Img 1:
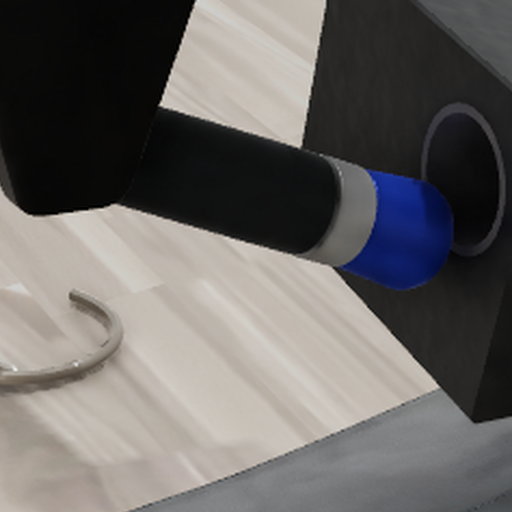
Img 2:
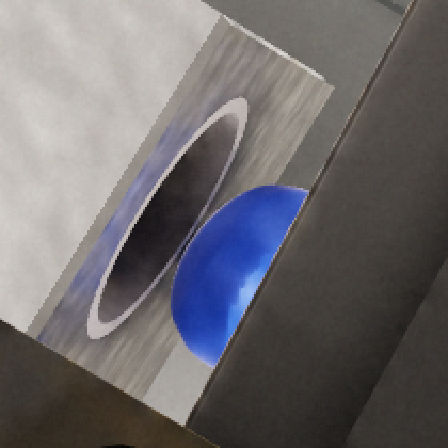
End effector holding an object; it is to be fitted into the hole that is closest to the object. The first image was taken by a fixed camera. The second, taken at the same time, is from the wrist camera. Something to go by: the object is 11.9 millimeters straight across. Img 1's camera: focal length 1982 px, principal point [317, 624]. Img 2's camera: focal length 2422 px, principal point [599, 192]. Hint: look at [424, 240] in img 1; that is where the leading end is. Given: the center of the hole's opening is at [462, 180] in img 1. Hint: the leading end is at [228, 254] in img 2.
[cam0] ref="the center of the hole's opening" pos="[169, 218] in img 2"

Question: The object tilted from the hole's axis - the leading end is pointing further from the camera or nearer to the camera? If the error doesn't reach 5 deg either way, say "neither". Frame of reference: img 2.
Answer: Further
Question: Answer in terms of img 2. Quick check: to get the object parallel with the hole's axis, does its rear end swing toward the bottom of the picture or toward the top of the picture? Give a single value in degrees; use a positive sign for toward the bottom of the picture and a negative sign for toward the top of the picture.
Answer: -4
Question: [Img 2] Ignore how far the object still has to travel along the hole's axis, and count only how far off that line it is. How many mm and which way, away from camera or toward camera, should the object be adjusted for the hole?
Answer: 7.3 mm toward the camera.
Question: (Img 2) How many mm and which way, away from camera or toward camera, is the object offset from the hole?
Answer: 7.3 mm away from the camera.
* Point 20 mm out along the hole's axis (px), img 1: [299, 201]
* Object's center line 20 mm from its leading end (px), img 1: [280, 197]
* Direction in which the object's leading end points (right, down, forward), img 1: [0.77, 0.10, 0.63]
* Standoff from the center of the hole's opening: 2.7 mm
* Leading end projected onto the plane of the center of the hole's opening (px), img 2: [190, 231]
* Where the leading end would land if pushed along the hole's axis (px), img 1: [445, 237]
